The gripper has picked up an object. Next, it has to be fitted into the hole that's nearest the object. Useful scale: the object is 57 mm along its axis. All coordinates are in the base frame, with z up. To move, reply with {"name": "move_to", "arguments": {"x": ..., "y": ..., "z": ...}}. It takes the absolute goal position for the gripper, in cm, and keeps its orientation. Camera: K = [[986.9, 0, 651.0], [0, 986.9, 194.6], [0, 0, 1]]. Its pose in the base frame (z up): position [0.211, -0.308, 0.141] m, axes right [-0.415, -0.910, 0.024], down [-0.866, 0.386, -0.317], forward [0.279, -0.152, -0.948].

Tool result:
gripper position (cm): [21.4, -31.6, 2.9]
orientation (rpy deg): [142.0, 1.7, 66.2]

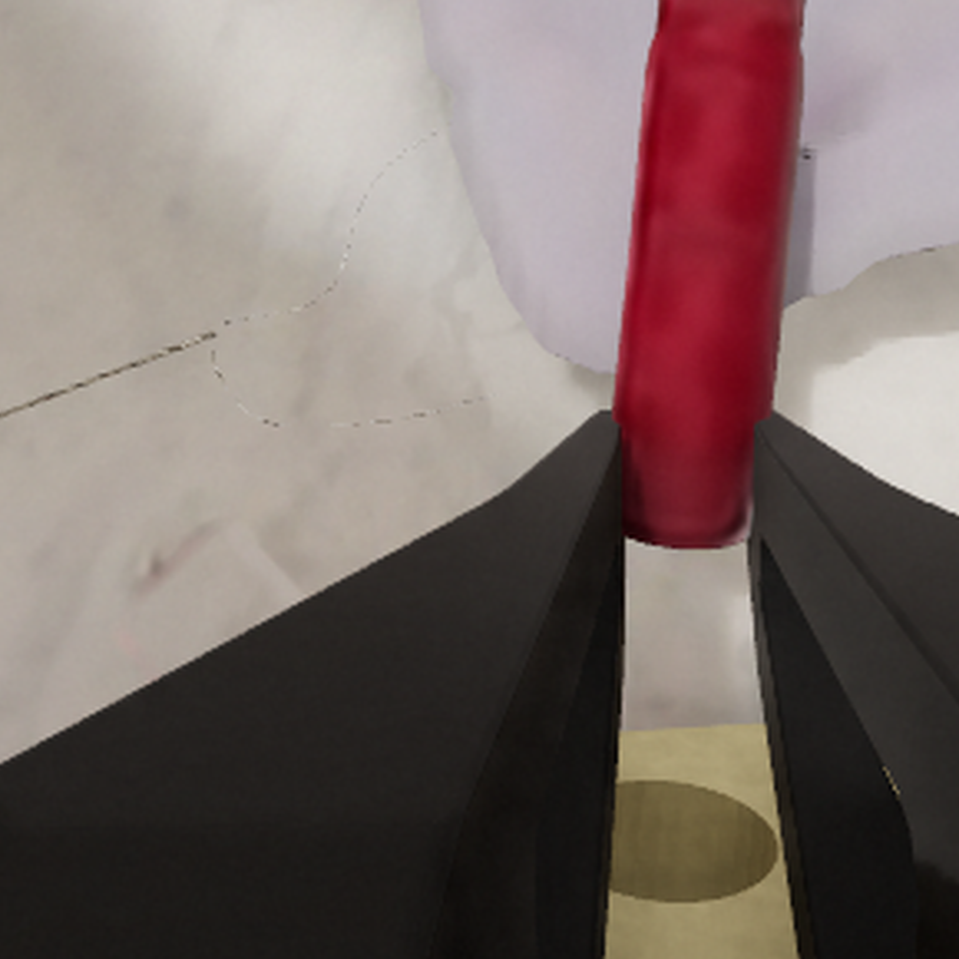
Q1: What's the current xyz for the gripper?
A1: [21.4, -31.6, 2.9]
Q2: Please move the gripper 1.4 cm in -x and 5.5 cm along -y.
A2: {"name": "move_to", "arguments": {"x": 20.0, "y": -37.1, "z": 2.9}}
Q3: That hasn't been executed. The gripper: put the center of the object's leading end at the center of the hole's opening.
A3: {"name": "move_to", "arguments": {"x": 18.8, "y": -30.3, "z": 2.3}}
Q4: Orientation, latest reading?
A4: [142.0, 1.7, 66.2]
